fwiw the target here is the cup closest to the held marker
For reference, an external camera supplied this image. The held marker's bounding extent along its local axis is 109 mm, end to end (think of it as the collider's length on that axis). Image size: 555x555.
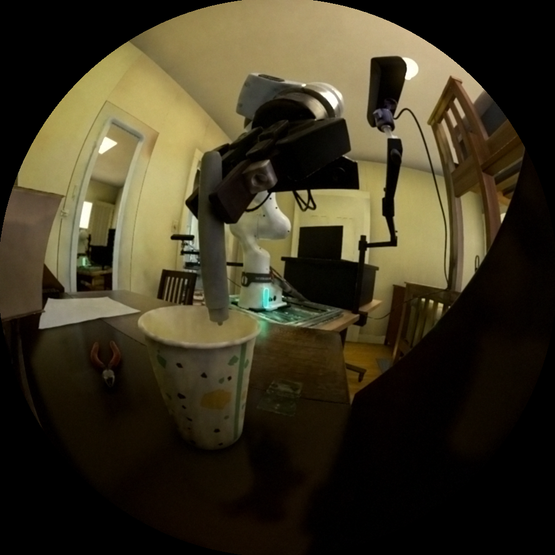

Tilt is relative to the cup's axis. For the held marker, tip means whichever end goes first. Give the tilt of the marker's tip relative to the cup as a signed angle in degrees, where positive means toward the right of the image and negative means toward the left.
+9°
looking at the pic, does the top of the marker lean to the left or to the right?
left
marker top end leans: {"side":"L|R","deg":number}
{"side":"L","deg":9}
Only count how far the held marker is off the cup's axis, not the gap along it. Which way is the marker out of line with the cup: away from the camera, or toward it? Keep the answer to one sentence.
It is out of line toward the camera.
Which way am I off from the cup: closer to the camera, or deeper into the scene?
Closer to the camera.
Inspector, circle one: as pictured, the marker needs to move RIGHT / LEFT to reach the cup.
Left
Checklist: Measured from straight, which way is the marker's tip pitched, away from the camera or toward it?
The tip is pitched 11° away from the camera.
